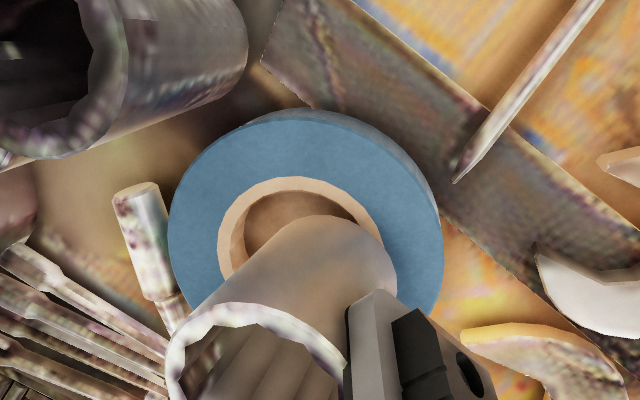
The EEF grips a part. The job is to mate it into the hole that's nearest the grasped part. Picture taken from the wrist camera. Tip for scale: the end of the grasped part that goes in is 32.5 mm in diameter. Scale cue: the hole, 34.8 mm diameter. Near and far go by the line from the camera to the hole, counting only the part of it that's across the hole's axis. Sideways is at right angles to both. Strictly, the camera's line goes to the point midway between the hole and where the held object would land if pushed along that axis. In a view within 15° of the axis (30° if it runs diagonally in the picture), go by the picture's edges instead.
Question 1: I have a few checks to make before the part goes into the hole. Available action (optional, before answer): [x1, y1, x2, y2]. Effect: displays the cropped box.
[200, 50, 550, 400]
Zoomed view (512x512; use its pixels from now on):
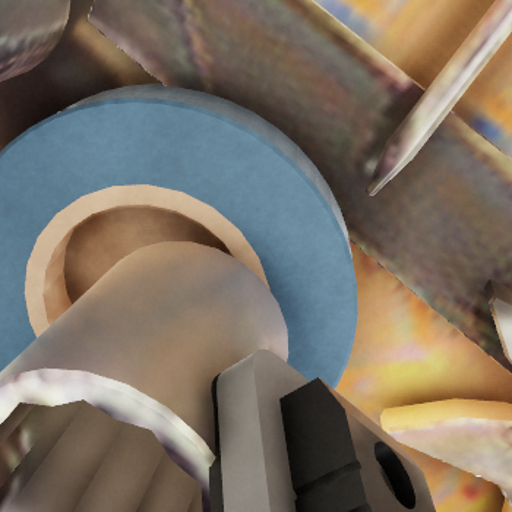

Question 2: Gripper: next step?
Swing the part's back end 5.9 degrees to the right and 2.6 degrees nearer to the camera, pivoting on its leading end. Move the part 8 mm to the left. Then push it straight in.

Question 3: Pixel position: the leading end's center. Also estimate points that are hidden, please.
[187, 335]

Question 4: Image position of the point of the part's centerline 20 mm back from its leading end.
[146, 406]

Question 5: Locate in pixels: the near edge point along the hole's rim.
[181, 212]

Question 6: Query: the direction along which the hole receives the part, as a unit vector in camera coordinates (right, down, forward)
[0.17, -0.32, 0.93]

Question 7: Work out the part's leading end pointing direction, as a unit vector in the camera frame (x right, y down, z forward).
[0.28, -0.32, 0.91]

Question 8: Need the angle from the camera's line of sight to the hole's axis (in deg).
28.8

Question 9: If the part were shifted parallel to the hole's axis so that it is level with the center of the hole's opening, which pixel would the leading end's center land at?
[190, 324]

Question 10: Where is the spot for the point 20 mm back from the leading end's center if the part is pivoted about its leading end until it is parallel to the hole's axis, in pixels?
[163, 408]

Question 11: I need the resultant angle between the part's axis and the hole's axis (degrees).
6.4
